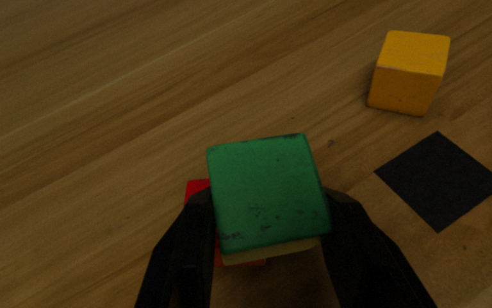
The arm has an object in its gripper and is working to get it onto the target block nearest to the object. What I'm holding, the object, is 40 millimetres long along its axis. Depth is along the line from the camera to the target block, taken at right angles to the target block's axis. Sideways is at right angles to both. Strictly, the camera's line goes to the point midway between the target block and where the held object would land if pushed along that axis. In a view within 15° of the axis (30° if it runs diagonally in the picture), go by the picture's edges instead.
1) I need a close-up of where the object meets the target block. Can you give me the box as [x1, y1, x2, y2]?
[160, 28, 440, 308]
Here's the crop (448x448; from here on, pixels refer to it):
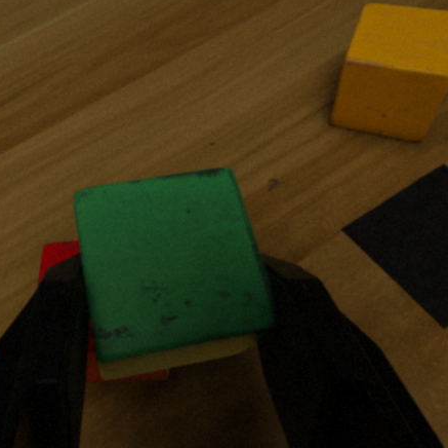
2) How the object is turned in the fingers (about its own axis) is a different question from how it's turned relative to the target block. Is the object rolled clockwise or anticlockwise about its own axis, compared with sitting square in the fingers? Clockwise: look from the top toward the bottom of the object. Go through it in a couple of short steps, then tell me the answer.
Across its bottom, its midline runs from (91, 310) to (222, 286)
Square in the fingers, that would run from (90, 299) to (224, 297)
So it's rolled about 10° anticlockwise
Final answer: Anticlockwise
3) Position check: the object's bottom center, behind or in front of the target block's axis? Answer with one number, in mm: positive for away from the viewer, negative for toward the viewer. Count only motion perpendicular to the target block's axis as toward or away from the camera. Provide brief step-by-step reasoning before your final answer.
Bottom at (157, 298), target block at (93, 290)
Gap along the axis ≈ 7.7 mm
Pushed straight on, it lands at (161, 308)
Its miss has a component of 47.4 px toward the viewer
Scale that way ≈ 2.87 px/mm
Offset = 47.4 / 2.87 = 16.5 mm
Final answer: -16.5
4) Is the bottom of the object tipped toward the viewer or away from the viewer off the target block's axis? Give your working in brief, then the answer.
Bottom at (157, 298)
30 mm back along its center line: (167, 267)
If it were straight, that would be at (141, 252)
The difference has a component of 23.5 px toward the viewer
At about 3.65 px/mm, that's 23.5 / 3.65 = 6.4 mm
Its top leans asin(6.4 / 30) = 12° that way, so its bottom points away from the viewer
Final answer: Away
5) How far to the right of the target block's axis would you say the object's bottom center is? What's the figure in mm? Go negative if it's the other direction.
16.9
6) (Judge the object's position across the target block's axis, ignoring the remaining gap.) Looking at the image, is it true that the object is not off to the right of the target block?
No
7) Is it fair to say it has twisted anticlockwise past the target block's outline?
Yes
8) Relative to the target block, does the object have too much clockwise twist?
No.
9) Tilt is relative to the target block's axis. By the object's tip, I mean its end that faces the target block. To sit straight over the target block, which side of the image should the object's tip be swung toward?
Right
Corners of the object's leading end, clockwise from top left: (81, 247), (205, 226), (240, 354), (102, 382)
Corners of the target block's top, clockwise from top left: (41, 241), (152, 231), (155, 348), (26, 355)
